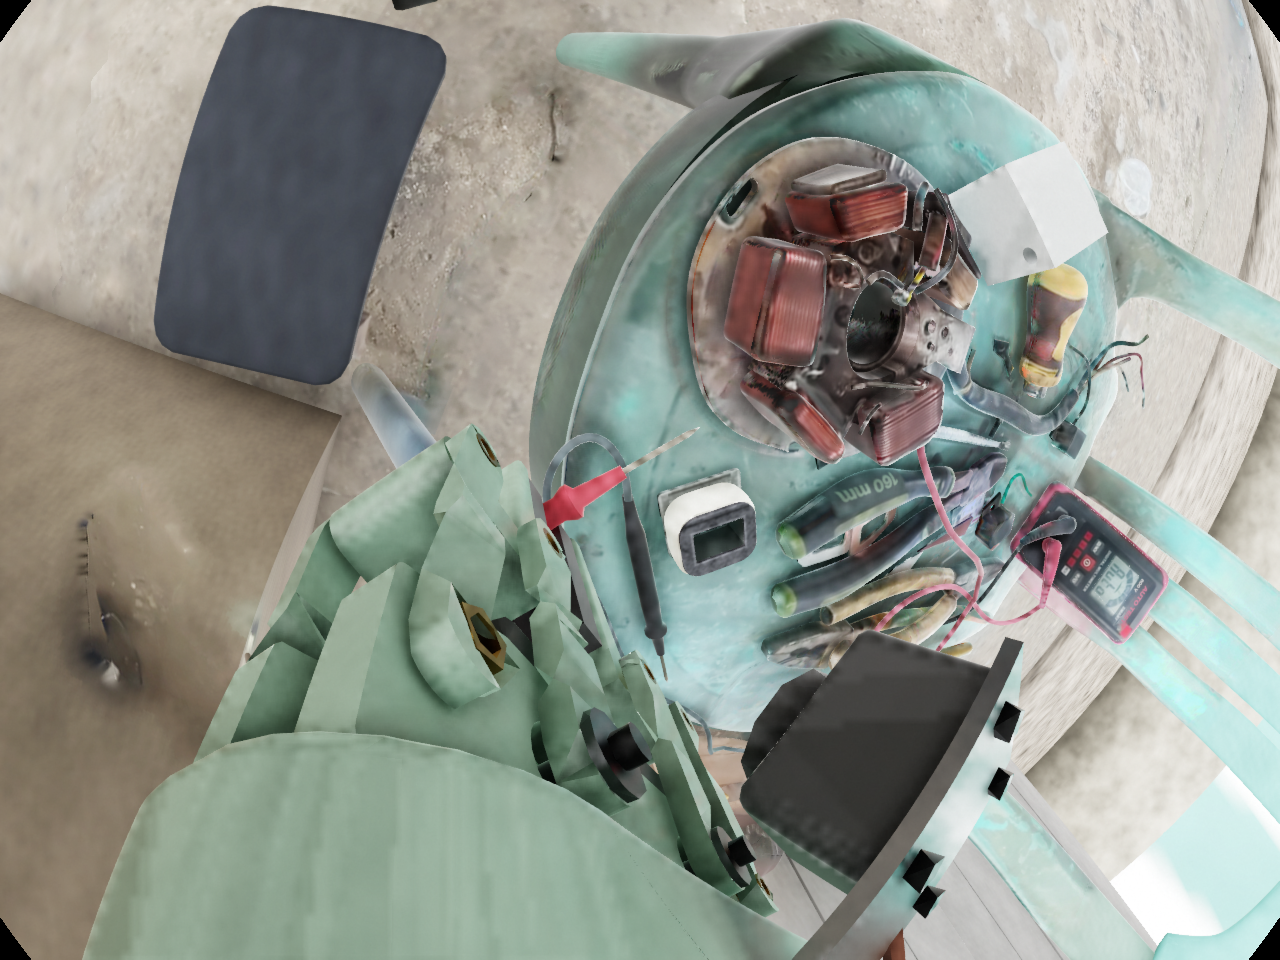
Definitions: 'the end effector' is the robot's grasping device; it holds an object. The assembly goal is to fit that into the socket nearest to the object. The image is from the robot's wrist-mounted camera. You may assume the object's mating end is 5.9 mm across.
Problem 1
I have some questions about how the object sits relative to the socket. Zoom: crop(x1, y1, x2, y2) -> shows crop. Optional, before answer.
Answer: crop(590, 40, 1140, 590)
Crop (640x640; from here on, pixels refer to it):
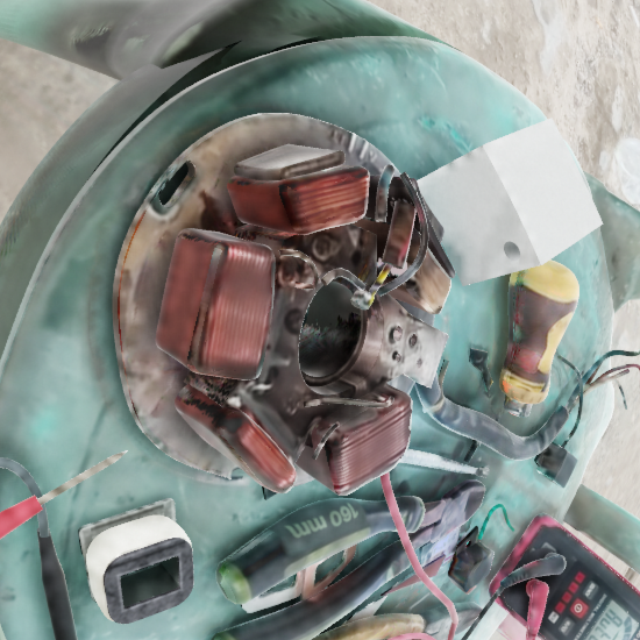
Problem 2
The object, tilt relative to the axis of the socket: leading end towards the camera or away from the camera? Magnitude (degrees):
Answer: Towards, 1 degree
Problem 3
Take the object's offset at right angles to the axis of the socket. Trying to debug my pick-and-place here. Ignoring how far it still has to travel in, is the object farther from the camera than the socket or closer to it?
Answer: Closer
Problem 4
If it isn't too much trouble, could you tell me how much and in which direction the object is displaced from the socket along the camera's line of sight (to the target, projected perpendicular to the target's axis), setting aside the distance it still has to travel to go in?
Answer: 3.4 mm toward the camera
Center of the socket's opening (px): (512, 251)
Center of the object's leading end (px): (128, 449)
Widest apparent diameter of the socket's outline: 21 px
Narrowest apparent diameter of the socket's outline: 14 px
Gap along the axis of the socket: 145.7 mm
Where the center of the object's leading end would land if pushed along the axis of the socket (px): (507, 229)
